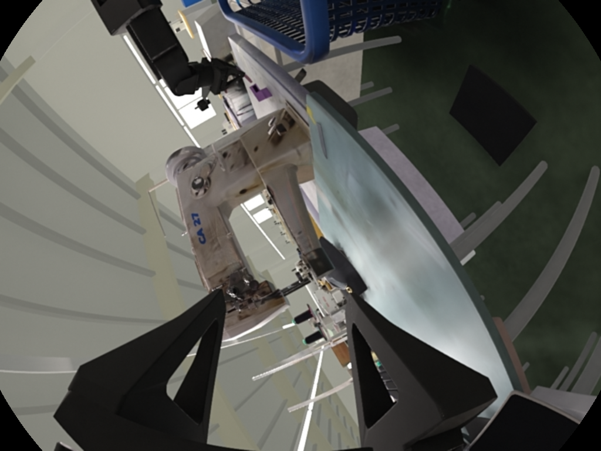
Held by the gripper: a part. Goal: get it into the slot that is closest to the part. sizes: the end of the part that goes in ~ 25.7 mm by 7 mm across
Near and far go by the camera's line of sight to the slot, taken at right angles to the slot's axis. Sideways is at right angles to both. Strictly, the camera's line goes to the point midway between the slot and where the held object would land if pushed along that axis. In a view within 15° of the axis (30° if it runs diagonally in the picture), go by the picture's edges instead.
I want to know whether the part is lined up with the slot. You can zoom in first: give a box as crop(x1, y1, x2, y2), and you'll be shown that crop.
crop(210, 30, 310, 130)
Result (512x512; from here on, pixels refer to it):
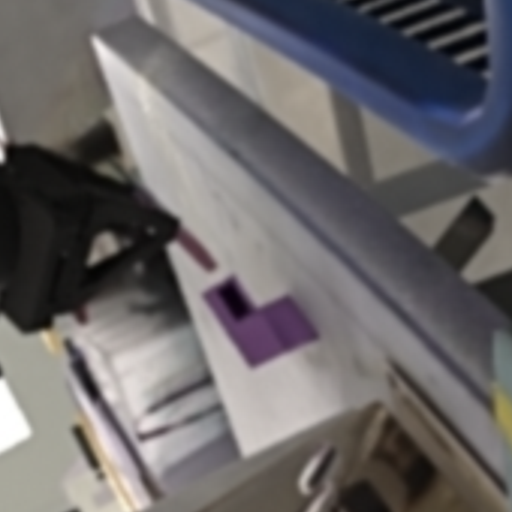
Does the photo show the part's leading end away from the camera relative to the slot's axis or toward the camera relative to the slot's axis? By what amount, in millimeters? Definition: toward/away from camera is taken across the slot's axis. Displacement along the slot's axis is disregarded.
Can't tell exactly from this view: somewhere between 7.0 mm toward and 4.0 mm away. A closer look or another angle would help.
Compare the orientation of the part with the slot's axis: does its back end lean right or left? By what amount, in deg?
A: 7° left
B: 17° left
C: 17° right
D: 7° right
A
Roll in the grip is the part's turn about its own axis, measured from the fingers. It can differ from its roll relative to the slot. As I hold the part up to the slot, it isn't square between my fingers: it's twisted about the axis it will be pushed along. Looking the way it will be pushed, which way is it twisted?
Clockwise
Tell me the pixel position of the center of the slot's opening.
(234, 300)
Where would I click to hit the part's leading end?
(209, 263)
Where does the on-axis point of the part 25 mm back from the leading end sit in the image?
(187, 241)
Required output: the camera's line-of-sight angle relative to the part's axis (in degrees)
45°
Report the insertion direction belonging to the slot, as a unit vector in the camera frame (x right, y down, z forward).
[0.21, 0.10, 0.97]
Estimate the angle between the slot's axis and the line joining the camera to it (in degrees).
45°
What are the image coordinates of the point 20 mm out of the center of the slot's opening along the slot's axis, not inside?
(221, 281)
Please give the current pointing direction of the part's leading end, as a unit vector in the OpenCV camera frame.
[0.30, 0.00, 0.95]
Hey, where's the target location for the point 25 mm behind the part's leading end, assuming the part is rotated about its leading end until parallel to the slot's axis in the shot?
(192, 236)
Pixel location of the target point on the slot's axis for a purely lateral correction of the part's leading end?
(211, 265)
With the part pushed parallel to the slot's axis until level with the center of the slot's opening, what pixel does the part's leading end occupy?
(232, 298)
